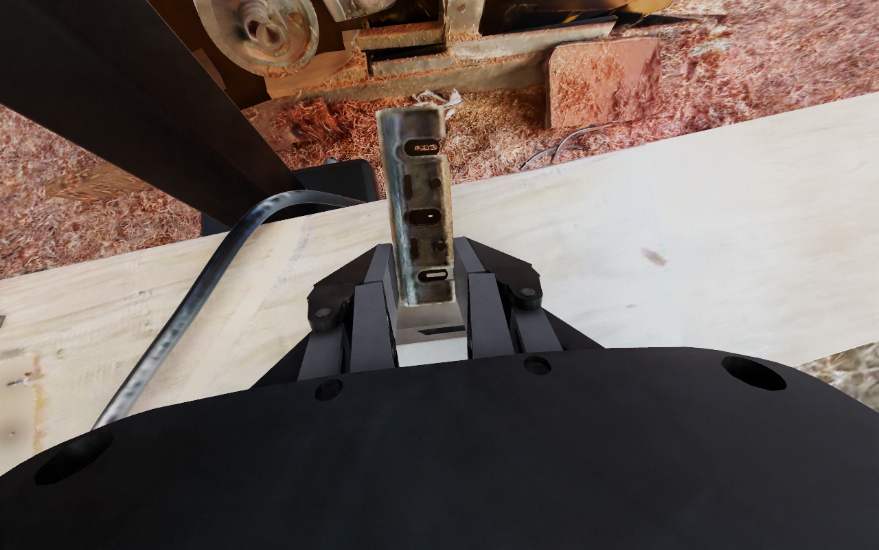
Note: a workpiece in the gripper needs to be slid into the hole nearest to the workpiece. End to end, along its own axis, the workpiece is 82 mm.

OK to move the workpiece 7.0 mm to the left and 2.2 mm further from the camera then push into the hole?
No. That move goes the wrong way. Move the workpiece 7.0 mm to the right and 2.2 mm further from the camera. Then guide it straight in.
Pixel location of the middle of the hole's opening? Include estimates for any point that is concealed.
(444, 329)
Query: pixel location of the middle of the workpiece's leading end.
(428, 303)
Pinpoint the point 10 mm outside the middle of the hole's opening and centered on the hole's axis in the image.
(443, 312)
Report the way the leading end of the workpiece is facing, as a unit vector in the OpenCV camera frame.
[0.07, 0.95, 0.31]
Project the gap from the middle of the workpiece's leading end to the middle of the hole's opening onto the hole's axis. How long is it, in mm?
16.6 mm
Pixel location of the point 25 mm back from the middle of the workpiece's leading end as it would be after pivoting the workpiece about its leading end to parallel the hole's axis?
(422, 253)
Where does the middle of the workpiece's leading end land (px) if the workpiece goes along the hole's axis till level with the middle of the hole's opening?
(431, 333)
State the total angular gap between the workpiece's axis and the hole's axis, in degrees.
1 degree
